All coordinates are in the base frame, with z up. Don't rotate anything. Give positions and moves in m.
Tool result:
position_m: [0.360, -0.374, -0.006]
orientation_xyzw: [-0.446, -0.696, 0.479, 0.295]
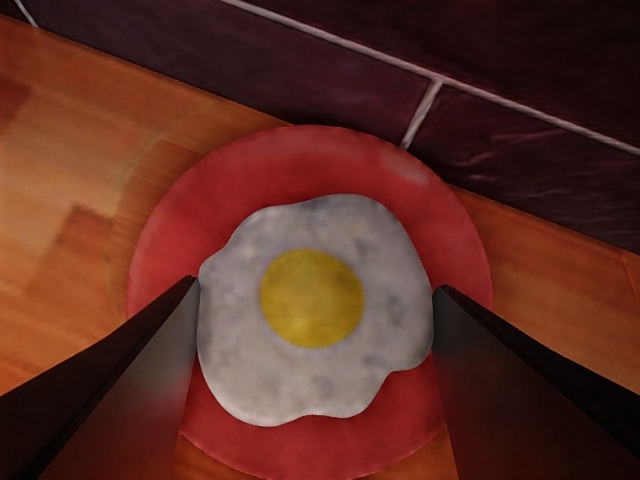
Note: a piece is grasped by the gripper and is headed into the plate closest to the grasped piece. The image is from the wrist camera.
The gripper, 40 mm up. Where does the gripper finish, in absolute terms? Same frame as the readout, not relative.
[0.360, -0.374, 0.034]
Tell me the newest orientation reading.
[-0.446, -0.696, 0.479, 0.295]
